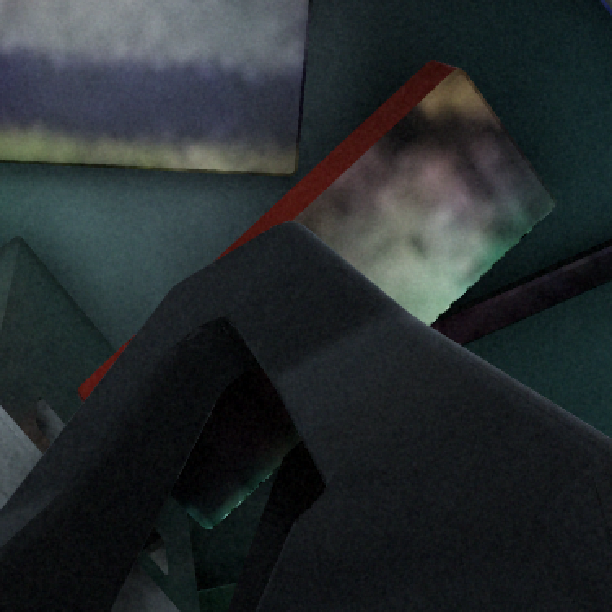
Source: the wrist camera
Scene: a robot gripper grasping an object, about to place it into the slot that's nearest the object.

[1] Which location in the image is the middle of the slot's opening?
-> [103, 485]

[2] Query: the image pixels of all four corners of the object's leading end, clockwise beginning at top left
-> [71, 390], [191, 506], [210, 535], [86, 415]

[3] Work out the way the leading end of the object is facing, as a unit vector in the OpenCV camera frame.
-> [-0.73, 0.68, -0.03]

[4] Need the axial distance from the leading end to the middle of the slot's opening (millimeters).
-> 3 mm

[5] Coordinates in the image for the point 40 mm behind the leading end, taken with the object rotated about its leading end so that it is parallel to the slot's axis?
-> [485, 216]

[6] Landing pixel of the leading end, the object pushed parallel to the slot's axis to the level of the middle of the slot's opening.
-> [113, 483]

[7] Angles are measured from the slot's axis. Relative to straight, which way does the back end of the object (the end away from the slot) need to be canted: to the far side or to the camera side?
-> Camera side

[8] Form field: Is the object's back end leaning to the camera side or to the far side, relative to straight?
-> The back end leans 8° to the far side.

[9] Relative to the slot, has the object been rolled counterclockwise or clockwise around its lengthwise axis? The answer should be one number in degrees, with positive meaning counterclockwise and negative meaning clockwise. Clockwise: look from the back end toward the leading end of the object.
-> 10

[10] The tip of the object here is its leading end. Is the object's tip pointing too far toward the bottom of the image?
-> Yes

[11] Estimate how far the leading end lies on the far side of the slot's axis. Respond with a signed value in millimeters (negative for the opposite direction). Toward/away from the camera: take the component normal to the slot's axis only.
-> 3

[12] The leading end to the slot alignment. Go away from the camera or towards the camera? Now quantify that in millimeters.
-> towards, 3 mm

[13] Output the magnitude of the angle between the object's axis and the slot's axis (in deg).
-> 11°
